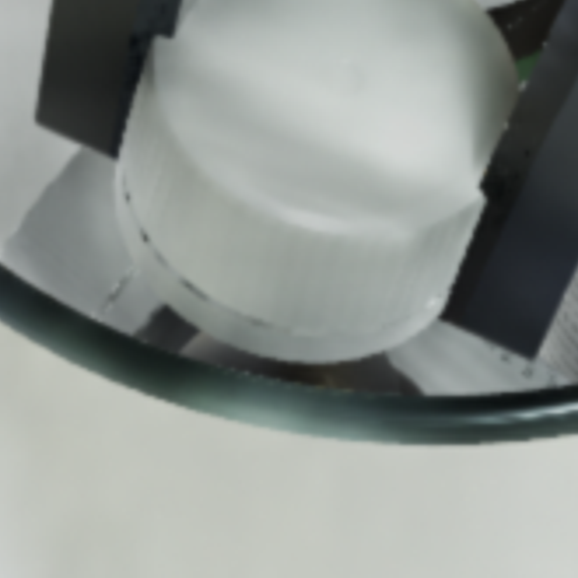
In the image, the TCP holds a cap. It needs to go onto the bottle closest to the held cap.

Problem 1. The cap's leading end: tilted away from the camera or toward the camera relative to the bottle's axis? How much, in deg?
Away, 6 degrees

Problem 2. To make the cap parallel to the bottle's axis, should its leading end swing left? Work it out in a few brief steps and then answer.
Leading end at (295, 206)
10 mm back along its center line: (329, 110)
If it were straight, that would be at (289, 96)
The difference has a component of 38.7 px right
At about 17.84 px/mm, that's 38.7 / 17.84 = 2.2 mm
Its top leans asin(2.2 / 10) = 13° that way, so its leading end points left
So: No

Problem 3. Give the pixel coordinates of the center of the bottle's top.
(280, 402)

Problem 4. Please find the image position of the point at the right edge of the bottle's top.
(401, 394)

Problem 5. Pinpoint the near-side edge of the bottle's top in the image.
(286, 508)

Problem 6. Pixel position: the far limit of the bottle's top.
(274, 304)

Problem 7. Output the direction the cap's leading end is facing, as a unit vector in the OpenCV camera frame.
[-0.24, 0.57, 0.79]

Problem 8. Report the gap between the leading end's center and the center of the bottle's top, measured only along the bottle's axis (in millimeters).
21.3 mm

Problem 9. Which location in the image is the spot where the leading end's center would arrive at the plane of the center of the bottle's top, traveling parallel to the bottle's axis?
(307, 405)
